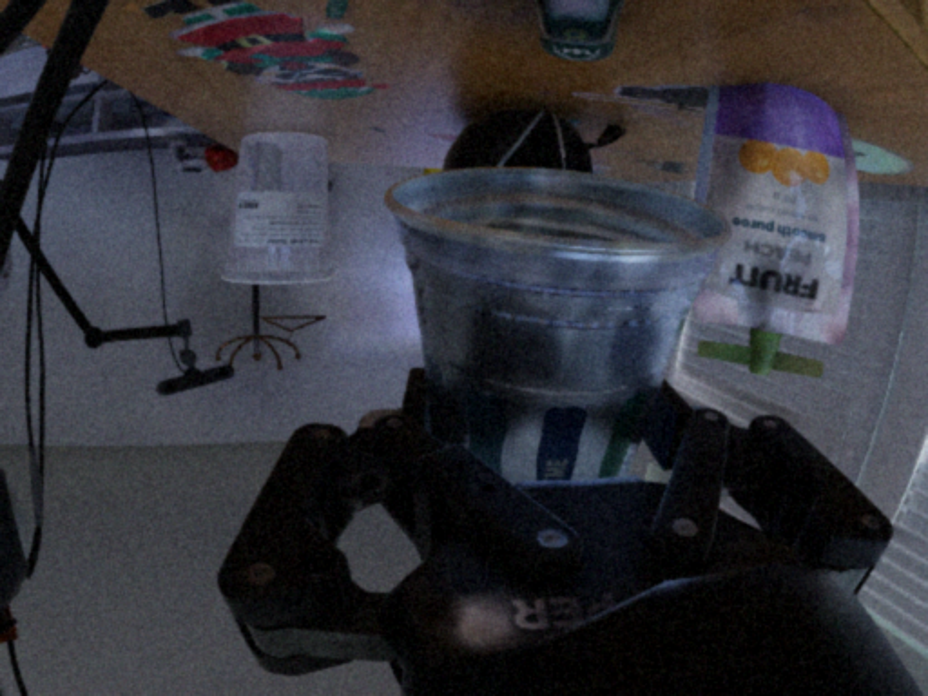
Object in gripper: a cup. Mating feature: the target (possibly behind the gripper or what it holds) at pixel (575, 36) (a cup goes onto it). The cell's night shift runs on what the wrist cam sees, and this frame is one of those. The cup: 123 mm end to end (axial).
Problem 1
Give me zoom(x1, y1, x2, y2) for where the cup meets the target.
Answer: zoom(290, 0, 770, 480)
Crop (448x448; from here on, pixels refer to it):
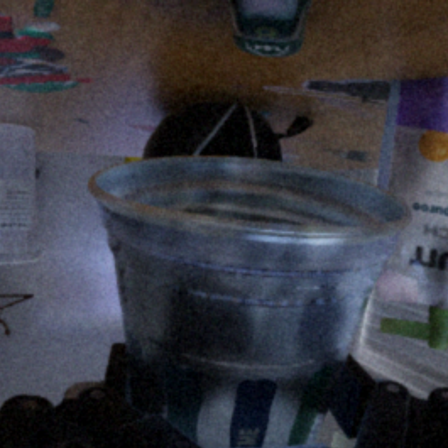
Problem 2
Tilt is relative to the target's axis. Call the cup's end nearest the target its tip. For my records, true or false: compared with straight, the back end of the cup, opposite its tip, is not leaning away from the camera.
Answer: False
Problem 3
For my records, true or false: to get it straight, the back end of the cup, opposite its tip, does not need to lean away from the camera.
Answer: True
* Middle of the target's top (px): (266, 33)
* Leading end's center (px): (252, 178)
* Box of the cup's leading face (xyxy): [88, 154, 413, 228]
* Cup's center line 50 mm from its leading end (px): (237, 323)
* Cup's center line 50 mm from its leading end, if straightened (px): (235, 339)
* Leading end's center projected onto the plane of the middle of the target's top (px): (260, 33)
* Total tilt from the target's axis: 15.8°
